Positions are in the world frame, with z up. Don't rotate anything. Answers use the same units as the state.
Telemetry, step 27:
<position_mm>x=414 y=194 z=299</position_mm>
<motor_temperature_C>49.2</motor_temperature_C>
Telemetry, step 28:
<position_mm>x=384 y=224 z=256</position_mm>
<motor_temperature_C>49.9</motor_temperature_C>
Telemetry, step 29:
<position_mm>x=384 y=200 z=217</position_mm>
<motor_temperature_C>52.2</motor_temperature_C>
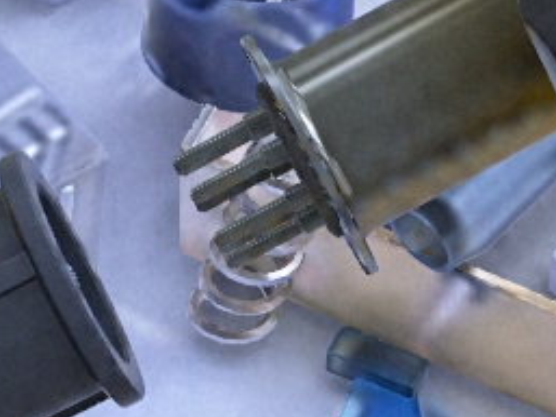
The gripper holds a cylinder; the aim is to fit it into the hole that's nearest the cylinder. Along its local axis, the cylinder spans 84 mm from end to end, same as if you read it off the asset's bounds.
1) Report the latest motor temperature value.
52.2 C
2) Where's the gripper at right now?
x=384 y=200 z=217
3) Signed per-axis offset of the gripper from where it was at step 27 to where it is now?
x=-30 y=6 z=-82
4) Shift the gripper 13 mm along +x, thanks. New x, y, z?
x=397 y=200 z=217
